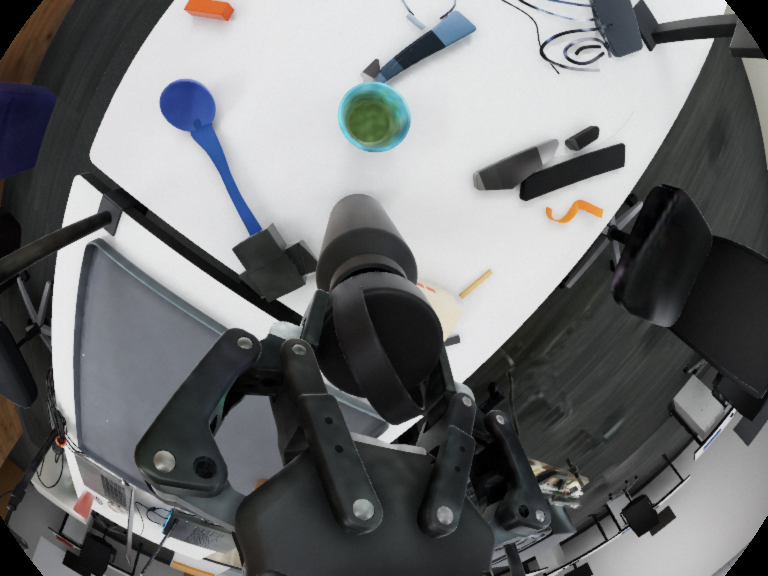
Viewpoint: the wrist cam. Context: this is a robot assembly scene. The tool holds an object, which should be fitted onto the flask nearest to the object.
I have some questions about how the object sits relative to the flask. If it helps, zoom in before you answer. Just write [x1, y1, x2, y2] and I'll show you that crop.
[300, 210, 540, 450]
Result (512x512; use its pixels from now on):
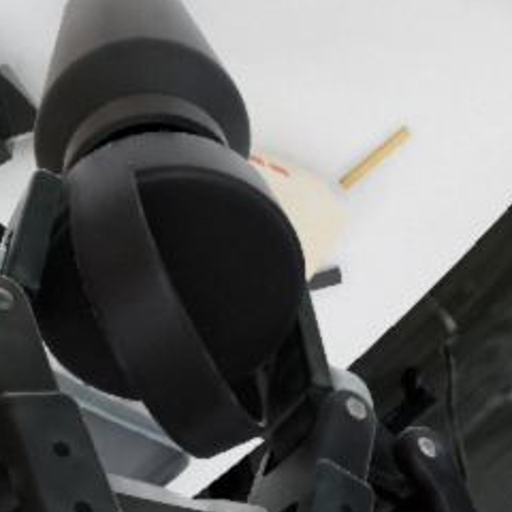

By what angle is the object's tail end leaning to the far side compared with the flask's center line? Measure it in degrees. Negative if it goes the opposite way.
-3.5

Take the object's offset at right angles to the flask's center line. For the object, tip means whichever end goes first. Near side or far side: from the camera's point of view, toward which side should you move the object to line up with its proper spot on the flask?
Far side

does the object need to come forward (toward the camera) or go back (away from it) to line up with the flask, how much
back, 3 mm

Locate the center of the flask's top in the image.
(152, 198)

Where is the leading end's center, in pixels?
(161, 248)

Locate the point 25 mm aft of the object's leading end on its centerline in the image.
(172, 306)

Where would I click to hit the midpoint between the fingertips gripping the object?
(160, 244)

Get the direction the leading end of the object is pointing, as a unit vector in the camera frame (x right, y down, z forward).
[-0.12, -0.37, 0.92]

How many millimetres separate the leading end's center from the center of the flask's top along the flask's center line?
31 mm

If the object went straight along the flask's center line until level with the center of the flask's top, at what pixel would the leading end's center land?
(150, 190)

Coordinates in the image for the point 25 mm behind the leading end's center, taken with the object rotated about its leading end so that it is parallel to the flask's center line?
(172, 312)
